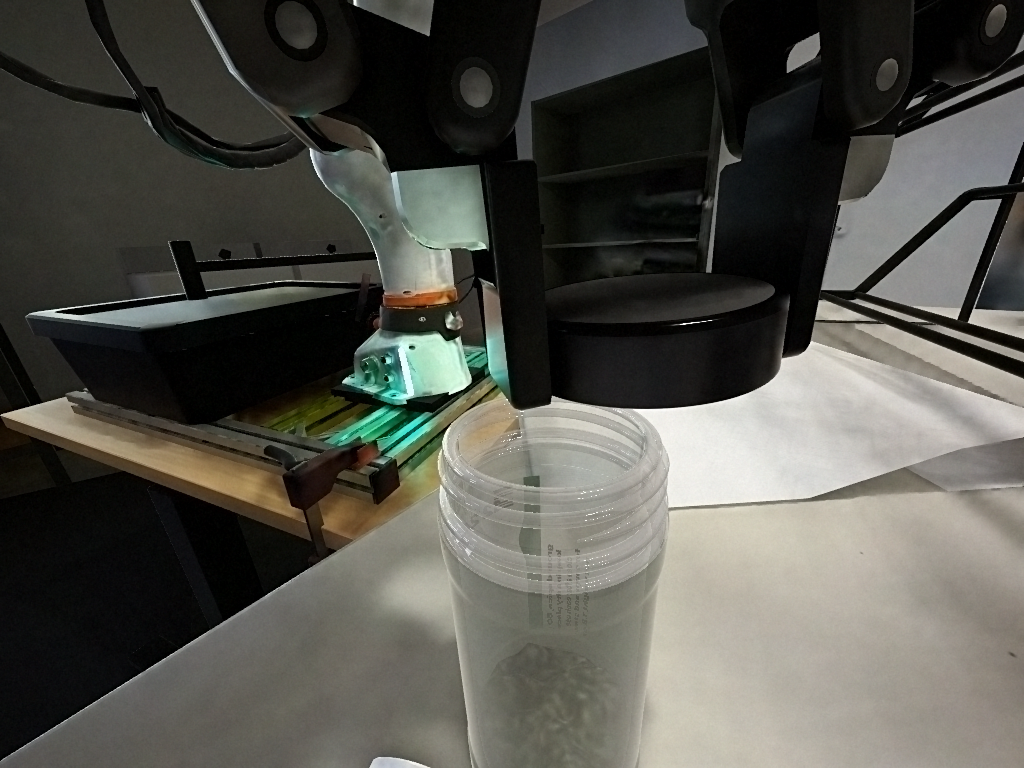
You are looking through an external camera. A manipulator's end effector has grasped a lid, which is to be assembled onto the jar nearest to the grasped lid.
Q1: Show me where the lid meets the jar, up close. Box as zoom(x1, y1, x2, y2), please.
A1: zoom(330, 130, 890, 690)
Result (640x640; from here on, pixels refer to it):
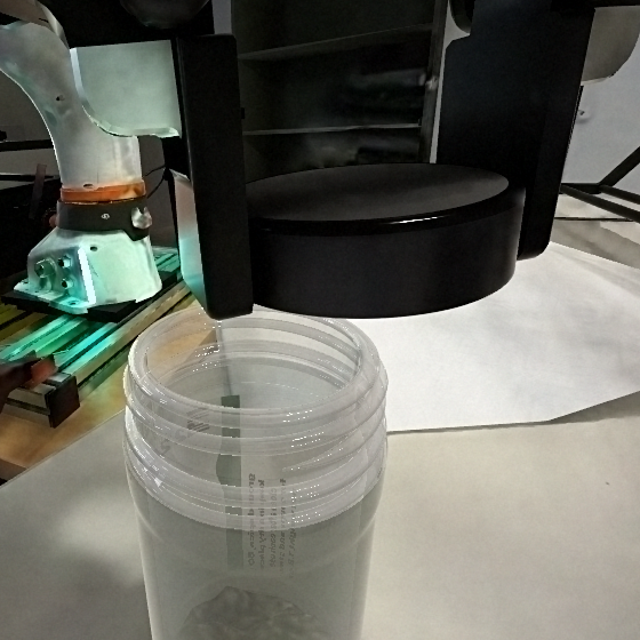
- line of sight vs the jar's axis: 62 deg
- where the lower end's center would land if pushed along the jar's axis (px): [346, 316]
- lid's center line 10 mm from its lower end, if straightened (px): [354, 203]

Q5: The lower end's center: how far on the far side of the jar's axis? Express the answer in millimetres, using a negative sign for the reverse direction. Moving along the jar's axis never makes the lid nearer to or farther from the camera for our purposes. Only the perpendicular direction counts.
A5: +12.7
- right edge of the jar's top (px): [380, 349]
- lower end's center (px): [350, 257]
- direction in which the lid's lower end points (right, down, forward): [0.12, 0.92, 0.38]

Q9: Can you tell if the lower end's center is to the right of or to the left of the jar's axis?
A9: right

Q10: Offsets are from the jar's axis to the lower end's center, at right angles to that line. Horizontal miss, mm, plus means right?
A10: 17.1 mm
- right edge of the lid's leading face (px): [503, 250]

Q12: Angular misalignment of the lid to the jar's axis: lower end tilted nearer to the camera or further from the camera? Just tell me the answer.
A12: further

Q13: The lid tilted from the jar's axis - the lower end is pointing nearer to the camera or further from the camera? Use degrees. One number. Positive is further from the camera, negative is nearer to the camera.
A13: +3
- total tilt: 5 deg
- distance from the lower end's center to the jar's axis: 21.3 mm
